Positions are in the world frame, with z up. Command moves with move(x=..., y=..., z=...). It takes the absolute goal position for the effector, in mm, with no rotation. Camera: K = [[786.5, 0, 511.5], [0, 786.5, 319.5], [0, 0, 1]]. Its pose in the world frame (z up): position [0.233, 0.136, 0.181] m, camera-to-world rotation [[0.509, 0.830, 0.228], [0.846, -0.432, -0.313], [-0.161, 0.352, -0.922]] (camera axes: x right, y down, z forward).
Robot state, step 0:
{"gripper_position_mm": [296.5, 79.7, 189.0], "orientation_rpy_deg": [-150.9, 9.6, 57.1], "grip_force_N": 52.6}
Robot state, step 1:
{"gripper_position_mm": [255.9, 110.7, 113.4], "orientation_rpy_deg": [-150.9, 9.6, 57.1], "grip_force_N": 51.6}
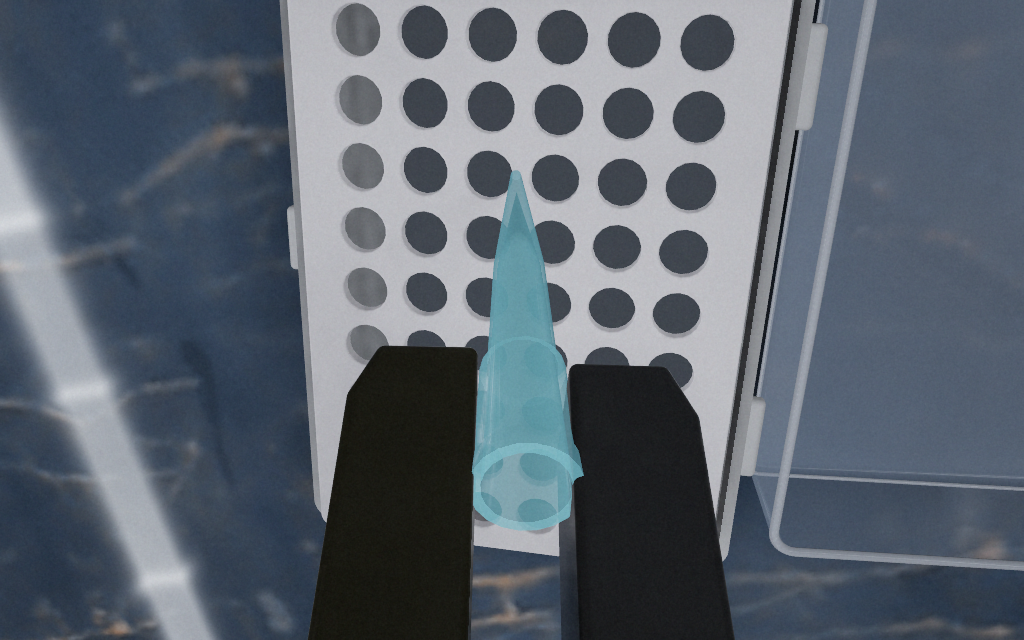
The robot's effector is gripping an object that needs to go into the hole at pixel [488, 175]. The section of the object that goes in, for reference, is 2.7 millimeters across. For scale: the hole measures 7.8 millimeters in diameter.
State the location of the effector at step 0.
[296.5, 79.7, 189.0]
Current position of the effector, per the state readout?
[255.9, 110.7, 113.4]
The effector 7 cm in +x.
move(x=325.9, y=110.7, z=113.4)
